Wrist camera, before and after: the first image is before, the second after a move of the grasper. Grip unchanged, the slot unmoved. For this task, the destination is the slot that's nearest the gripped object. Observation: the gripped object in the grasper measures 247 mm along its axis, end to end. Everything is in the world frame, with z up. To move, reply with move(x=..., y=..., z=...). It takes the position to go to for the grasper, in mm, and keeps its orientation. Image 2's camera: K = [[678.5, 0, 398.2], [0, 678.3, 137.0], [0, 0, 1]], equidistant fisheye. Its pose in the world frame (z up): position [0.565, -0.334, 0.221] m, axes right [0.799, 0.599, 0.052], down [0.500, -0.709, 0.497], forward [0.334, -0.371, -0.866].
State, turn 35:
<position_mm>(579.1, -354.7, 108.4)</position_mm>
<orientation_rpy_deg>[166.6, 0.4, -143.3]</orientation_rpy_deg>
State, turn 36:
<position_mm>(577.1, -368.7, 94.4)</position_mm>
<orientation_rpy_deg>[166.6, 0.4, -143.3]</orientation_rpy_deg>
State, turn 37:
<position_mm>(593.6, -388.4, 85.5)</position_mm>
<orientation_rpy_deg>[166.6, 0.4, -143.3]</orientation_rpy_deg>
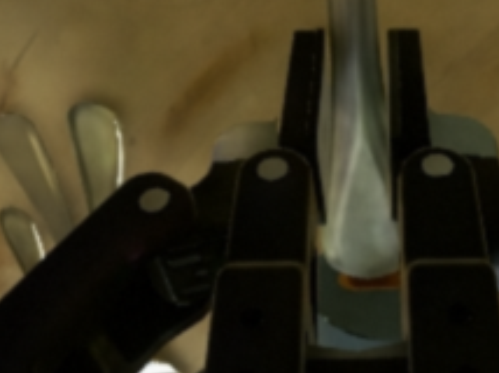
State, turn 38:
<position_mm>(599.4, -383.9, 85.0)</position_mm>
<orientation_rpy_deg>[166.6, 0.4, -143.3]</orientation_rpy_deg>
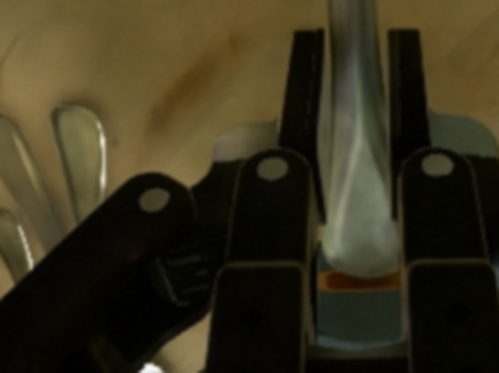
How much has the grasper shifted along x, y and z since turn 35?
(20.3, -29.2, -23.4)
